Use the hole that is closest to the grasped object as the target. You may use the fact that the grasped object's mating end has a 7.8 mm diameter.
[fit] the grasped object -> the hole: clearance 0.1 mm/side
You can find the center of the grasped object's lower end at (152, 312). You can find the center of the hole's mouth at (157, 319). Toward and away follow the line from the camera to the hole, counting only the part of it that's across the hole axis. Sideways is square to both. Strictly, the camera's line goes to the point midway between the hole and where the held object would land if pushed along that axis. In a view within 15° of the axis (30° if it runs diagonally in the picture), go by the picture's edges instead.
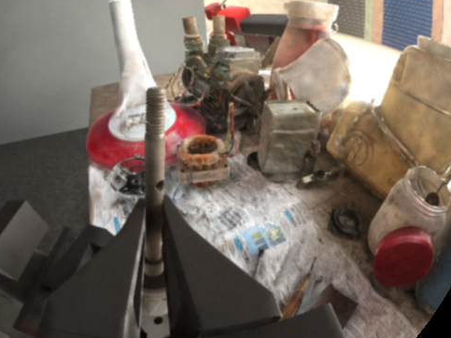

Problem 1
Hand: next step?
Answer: Swing the grasped object's tail end 12.9° left and 5.0° to the near side, pivoting on its leading end. Shift the grasped object 4.8 mm to the near side. Then push it straight in.
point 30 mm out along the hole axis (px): (152, 311)
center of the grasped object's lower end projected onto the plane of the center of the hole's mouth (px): (154, 315)
